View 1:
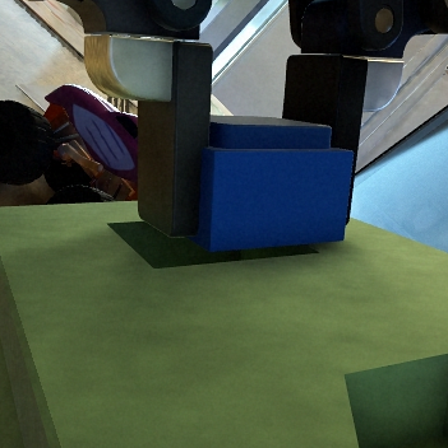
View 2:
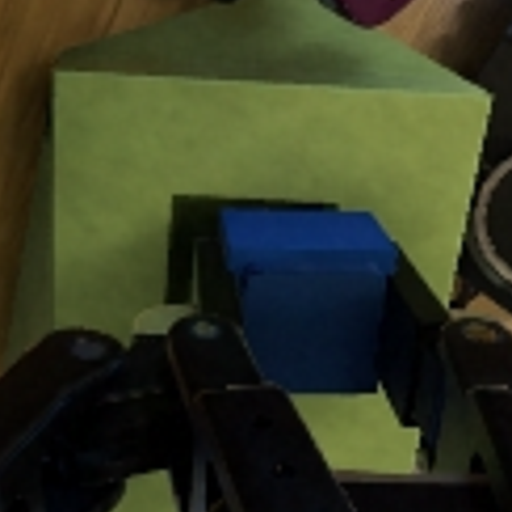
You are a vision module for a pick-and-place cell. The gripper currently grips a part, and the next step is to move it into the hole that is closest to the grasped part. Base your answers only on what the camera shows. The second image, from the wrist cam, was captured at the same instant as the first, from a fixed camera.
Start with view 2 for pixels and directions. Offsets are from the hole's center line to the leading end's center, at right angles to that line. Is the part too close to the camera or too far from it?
Too far
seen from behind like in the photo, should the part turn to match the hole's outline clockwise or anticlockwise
clockwise
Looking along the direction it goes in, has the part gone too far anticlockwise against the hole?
Yes
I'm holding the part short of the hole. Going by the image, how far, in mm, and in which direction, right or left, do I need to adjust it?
8.6 mm, left
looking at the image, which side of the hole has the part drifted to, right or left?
right
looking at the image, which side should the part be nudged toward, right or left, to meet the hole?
left
